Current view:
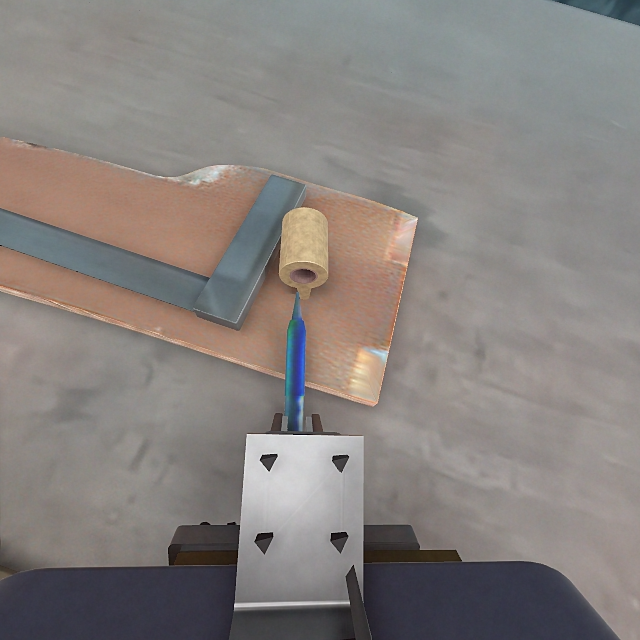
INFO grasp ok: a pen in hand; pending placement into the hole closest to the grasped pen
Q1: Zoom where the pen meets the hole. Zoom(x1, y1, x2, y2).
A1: zoom(240, 250, 340, 350)
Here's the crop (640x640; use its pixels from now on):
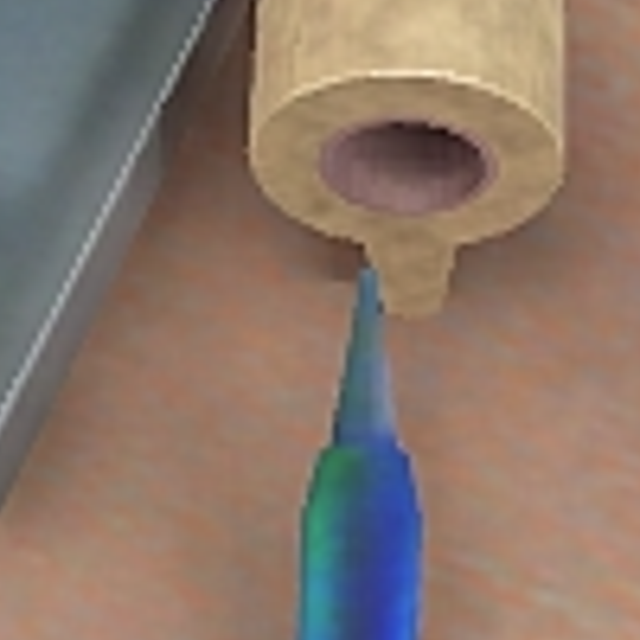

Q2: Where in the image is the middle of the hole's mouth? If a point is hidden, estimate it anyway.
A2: (407, 167)

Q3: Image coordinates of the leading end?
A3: (368, 270)

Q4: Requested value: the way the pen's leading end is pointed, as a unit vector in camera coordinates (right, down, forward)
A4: [0.01, -0.97, 0.23]

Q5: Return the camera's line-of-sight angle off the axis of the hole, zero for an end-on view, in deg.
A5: 57 degrees

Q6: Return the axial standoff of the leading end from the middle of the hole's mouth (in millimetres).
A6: 10.0 mm

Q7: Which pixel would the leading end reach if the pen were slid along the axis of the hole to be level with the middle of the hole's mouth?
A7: (372, 183)

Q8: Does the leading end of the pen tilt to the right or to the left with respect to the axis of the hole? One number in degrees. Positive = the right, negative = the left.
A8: 0

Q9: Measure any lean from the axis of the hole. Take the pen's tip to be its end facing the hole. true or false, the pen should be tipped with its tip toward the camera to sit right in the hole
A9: false

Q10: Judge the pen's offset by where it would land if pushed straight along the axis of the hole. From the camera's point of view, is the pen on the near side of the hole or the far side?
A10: The far side.

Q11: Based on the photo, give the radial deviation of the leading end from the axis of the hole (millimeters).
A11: 4.6 mm
